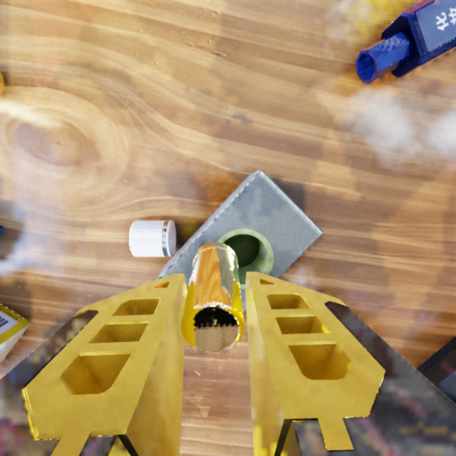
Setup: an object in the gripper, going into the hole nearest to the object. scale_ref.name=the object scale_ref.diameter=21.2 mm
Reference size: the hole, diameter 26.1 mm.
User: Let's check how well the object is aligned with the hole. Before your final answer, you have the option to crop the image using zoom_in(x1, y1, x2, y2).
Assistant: zoom_in(160, 190, 330, 360)
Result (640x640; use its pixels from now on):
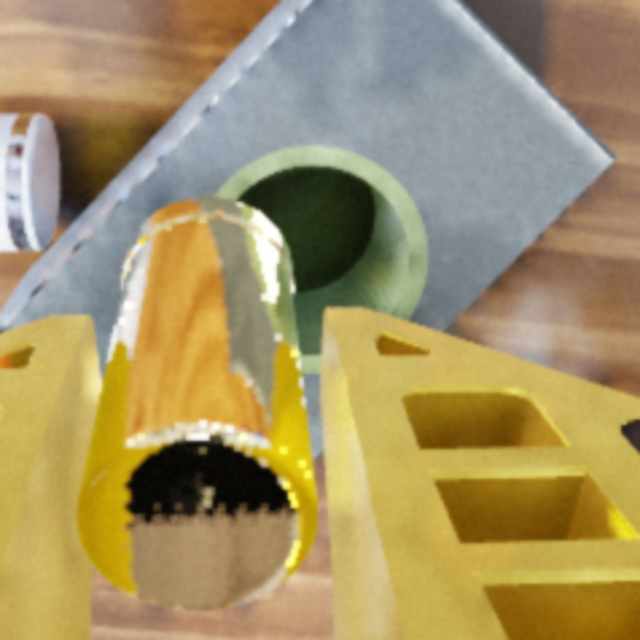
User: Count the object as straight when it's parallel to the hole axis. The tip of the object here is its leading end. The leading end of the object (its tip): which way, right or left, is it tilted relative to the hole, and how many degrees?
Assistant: Right, 2.8°
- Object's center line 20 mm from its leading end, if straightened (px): x=207, y=331
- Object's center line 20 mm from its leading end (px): x=205, y=371
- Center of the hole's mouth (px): x=310, y=262
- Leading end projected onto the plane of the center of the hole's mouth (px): x=208, y=261
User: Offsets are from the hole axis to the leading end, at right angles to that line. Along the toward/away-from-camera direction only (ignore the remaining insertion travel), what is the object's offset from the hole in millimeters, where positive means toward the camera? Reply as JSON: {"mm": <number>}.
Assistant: {"mm": 2}
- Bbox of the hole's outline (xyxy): [212, 165, 408, 355]
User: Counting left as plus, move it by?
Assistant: -13 mm
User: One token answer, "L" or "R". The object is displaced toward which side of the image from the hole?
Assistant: L
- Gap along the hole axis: 4 mm
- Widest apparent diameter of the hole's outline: 197 px
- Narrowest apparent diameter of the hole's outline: 188 px
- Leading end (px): x=208, y=271
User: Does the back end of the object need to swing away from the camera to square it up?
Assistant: No
